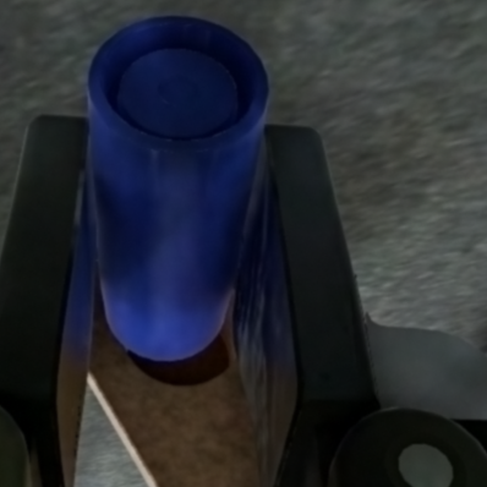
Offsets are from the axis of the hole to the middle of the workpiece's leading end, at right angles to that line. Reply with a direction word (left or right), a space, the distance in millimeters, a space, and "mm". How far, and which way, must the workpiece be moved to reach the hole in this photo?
right 2.8 mm
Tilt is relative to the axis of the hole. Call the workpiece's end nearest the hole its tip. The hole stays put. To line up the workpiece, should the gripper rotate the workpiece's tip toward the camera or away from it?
Rotate the tip 10.0° away from the camera.
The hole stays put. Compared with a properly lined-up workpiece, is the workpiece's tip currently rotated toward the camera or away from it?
The tip is rotated 10.0° toward the camera.
